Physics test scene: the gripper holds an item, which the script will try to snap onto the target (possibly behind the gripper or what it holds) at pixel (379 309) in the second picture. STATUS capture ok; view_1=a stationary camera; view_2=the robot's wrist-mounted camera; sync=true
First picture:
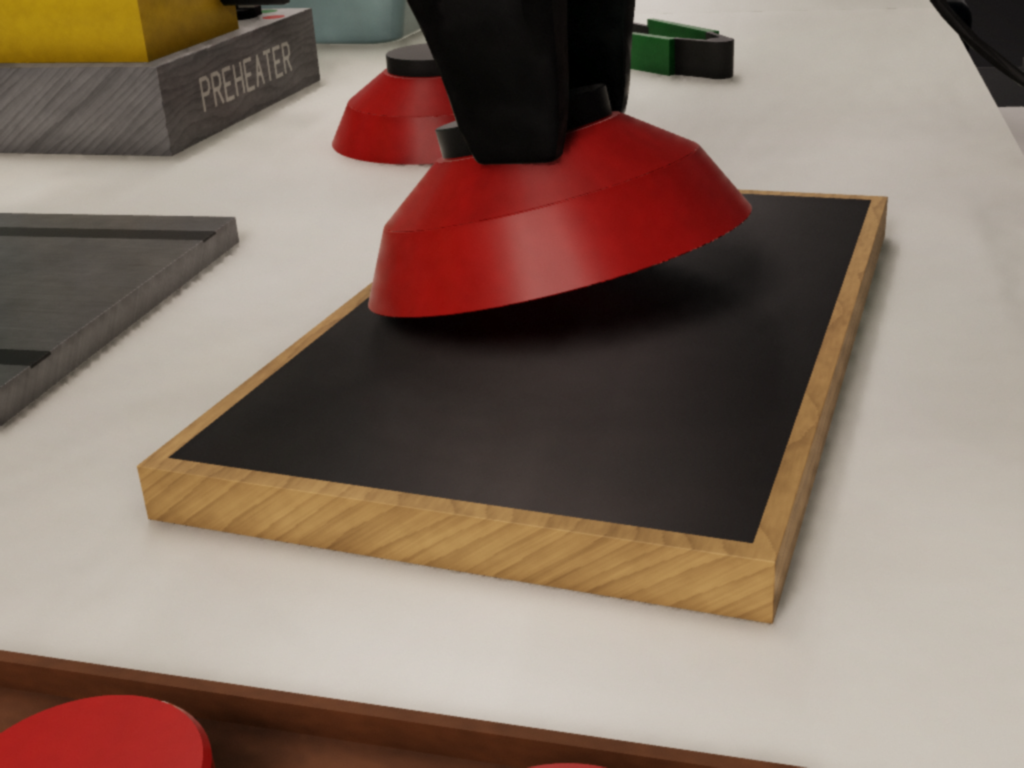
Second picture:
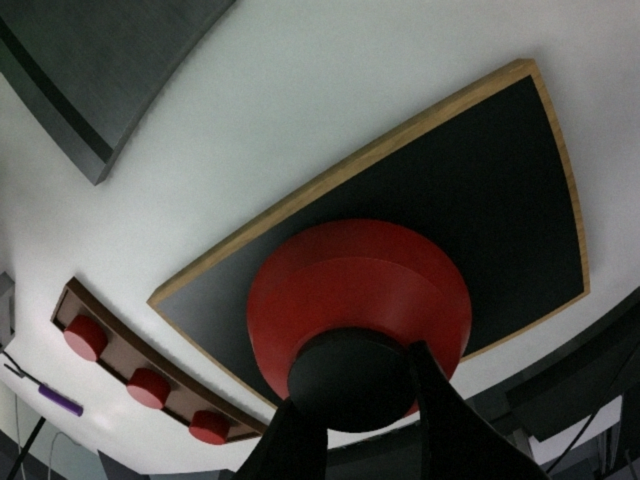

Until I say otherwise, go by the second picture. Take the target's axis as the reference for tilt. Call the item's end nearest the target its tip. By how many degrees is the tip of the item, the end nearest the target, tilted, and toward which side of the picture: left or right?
2° to the right
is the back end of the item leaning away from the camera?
no
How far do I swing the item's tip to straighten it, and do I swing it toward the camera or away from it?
14°, toward the camera
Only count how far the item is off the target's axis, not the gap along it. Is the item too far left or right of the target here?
left
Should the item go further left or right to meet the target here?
right
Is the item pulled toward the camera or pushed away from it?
pulled
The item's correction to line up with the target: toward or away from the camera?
Away
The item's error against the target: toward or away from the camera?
Toward
